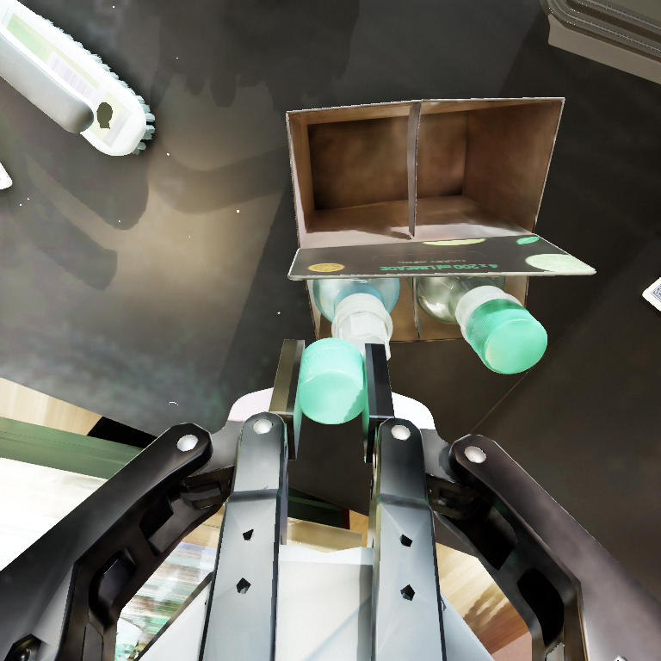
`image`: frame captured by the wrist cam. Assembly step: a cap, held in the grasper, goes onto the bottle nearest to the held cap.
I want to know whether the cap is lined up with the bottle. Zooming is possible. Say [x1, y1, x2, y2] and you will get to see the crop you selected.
[170, 250, 390, 470]
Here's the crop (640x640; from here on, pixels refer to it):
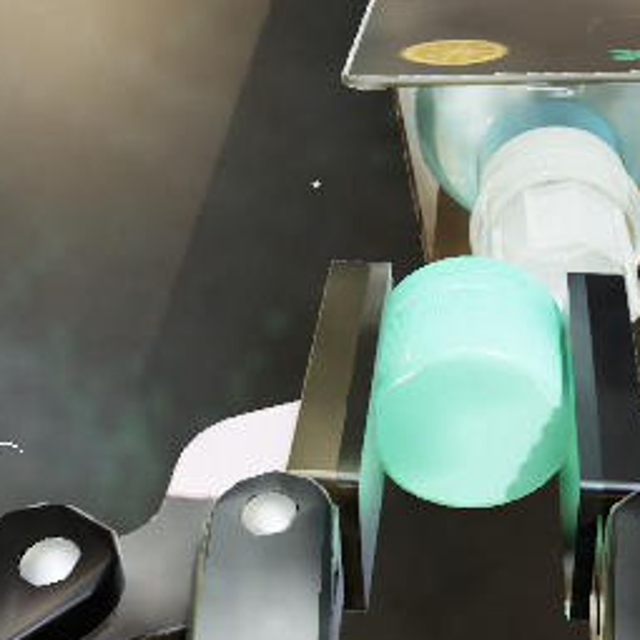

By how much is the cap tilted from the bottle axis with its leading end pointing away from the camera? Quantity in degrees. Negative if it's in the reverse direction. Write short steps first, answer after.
If it were straight, the cap would be seen about 33° from end-on
It's seen about 36° from end-on
Its rear end leans 36 - 33 = 3° further from the camera, so its leading end points nearer to the camera
Final answer: -3

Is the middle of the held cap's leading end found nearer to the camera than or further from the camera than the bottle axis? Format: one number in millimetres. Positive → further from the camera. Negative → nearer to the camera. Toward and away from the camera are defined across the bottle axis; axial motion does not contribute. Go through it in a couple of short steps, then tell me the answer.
Leading end at [471, 334], bottle at [568, 297]
Gap along the axis ≈ 4.6 mm
Pushed straight on, it lands at [471, 316]
Its miss has a component of 11.9 px further from the camera
Scale that way ≈ 6.35 px/mm
Offset = 11.9 / 6.35 = 1.9 mm
Final answer: 1.9

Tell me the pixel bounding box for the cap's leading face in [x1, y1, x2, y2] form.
[378, 256, 564, 405]

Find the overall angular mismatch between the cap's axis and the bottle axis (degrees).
4
